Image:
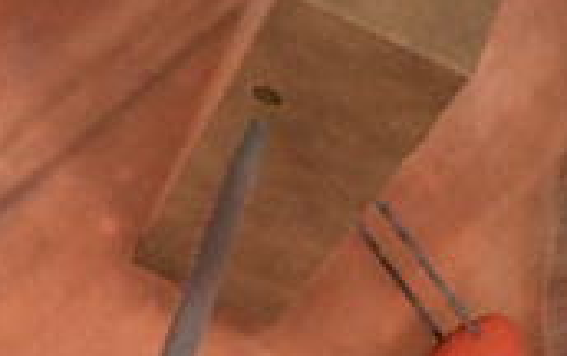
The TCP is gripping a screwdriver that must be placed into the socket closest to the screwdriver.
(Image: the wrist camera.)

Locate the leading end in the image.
x=257, y=123
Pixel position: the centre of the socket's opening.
x=267, y=96
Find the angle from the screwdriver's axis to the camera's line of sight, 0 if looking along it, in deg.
51°
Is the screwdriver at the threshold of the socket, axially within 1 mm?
No
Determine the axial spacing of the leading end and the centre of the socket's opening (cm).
0.69 cm
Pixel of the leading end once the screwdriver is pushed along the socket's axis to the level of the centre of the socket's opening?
x=274, y=85
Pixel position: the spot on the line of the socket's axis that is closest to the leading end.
x=251, y=134
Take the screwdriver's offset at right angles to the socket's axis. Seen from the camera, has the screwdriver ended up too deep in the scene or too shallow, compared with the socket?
Too shallow
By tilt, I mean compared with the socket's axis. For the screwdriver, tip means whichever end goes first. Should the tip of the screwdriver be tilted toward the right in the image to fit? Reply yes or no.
yes
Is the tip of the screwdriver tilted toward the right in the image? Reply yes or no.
no
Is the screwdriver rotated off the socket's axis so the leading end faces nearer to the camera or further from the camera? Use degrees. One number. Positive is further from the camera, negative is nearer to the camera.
9
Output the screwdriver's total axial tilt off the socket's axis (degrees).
9°
